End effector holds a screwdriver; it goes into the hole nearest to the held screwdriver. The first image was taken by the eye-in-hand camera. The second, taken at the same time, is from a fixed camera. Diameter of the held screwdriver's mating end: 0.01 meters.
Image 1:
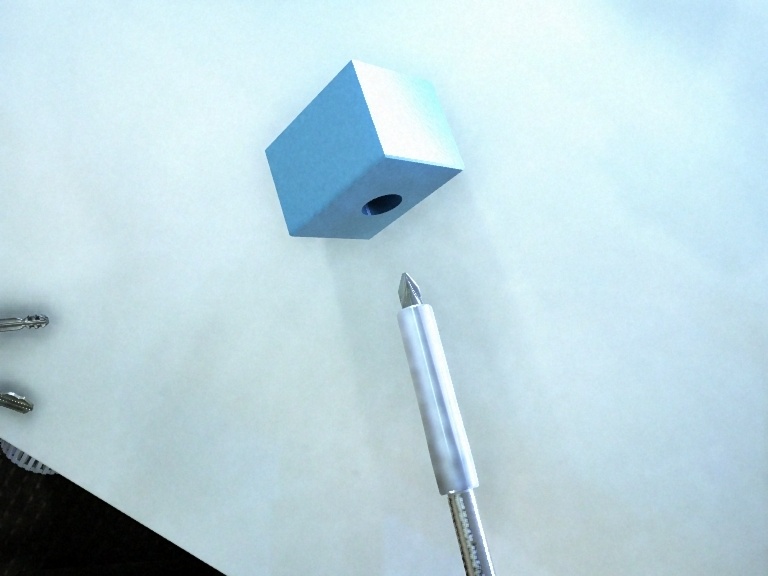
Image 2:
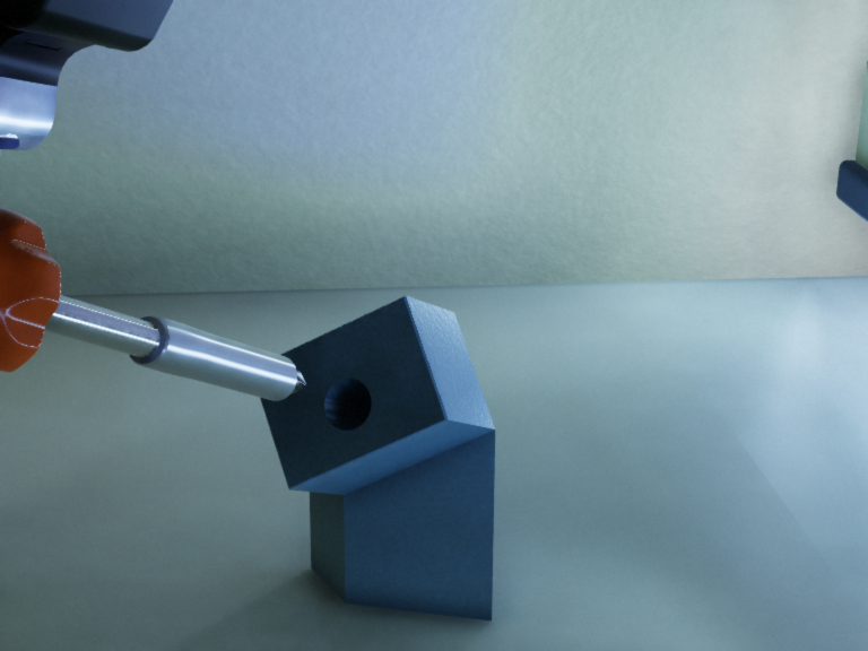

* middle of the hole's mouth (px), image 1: (381, 205)
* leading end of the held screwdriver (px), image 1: (404, 273)
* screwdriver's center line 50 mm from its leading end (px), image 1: (450, 452)
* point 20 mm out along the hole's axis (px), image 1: (403, 267)
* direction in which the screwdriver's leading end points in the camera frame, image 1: [-0.22, -0.92, 0.31]
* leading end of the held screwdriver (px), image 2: (305, 386)
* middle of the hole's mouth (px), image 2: (347, 404)
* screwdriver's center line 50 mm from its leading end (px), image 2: (175, 348)
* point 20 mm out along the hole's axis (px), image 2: (307, 396)
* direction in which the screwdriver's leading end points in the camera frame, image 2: [0.46, 0.18, 0.87]
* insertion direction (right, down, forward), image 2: [0.40, 0.13, 0.91]
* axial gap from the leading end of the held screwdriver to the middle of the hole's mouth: 22 mm
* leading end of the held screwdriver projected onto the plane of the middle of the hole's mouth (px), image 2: (349, 395)
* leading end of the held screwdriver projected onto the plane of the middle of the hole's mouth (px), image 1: (380, 202)
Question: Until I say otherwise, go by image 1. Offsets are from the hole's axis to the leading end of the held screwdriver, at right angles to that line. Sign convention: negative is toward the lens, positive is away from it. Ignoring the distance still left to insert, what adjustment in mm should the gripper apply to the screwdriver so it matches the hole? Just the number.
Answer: 2
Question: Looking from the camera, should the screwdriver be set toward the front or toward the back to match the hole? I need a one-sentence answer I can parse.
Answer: It should be set toward the back.
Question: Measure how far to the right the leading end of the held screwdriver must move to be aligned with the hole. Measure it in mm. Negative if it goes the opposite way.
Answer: 0
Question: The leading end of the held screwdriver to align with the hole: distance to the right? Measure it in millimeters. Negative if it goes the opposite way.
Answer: 0
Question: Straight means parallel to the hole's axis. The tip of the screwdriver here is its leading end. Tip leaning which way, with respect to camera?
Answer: Away from the camera.
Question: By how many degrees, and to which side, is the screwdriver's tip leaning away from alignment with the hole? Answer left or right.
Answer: 4 degrees, right
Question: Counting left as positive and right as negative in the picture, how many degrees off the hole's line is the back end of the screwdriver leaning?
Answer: 4°
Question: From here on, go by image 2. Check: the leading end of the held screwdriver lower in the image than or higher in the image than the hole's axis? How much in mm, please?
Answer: higher, 2 mm
